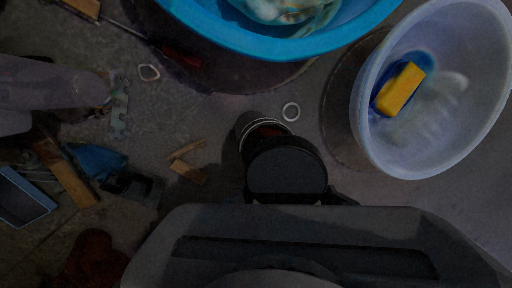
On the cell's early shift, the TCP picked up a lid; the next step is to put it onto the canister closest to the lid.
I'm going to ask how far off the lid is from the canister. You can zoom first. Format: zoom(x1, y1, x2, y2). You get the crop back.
zoom(190, 70, 350, 230)
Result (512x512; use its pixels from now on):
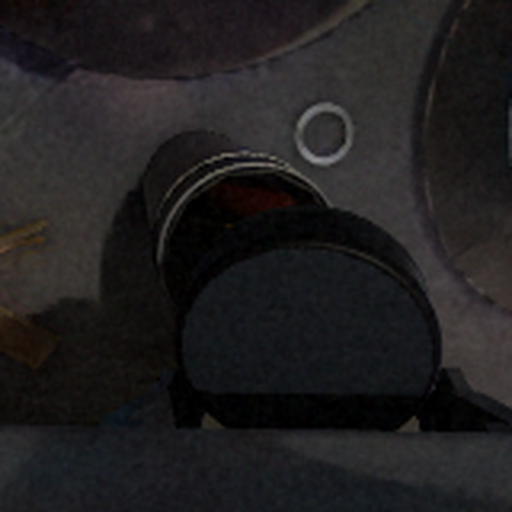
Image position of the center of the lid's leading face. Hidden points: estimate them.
[302, 316]
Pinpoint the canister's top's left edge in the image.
[156, 262]
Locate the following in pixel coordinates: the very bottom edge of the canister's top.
[250, 344]
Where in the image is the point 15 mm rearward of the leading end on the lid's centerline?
[302, 342]
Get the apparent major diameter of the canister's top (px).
190
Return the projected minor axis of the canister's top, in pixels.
176
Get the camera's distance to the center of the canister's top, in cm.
21.5 cm
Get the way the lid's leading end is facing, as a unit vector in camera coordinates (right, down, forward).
[0.16, -0.40, 0.90]
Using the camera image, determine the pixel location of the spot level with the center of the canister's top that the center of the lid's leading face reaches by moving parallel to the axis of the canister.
[269, 274]
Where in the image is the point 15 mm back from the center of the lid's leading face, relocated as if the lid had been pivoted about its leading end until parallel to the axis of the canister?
[317, 336]
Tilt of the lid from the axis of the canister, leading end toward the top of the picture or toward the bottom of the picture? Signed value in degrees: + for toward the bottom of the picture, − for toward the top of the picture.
-8
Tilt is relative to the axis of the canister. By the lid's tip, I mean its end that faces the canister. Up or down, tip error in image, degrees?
Up 8°
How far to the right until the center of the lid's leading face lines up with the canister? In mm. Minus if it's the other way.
-8
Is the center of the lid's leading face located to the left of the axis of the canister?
no
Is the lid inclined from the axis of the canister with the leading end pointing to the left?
no
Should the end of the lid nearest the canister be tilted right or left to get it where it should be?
left
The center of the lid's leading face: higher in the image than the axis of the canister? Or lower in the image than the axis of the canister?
lower
